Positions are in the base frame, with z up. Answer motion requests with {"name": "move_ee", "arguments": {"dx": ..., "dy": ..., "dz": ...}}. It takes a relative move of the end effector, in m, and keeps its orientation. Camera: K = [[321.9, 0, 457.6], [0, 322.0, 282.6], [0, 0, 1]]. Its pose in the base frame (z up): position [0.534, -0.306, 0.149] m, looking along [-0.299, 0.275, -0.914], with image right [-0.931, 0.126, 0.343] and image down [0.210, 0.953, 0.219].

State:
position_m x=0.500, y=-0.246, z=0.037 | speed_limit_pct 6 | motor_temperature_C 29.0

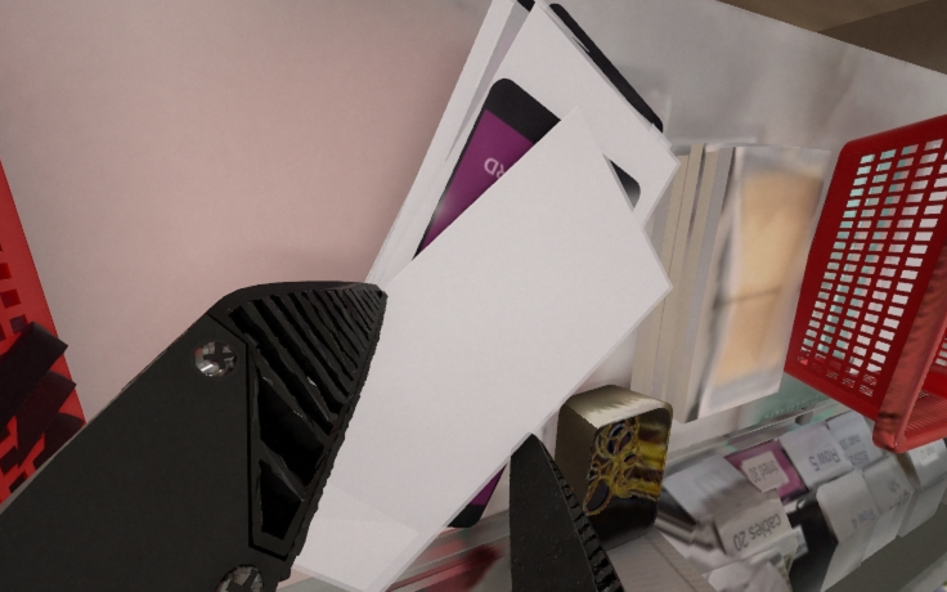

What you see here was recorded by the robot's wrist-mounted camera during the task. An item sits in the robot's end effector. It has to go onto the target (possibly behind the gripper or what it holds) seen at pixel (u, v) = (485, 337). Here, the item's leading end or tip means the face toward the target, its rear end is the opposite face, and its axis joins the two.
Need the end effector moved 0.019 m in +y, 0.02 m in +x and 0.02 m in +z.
{"name": "move_ee", "arguments": {"dx": 0.020, "dy": 0.019, "dz": 0.020}}
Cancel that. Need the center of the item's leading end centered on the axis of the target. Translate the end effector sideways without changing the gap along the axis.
{"name": "move_ee", "arguments": {"dx": -0.010, "dy": -0.010, "dz": 0.000}}
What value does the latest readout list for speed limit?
6%
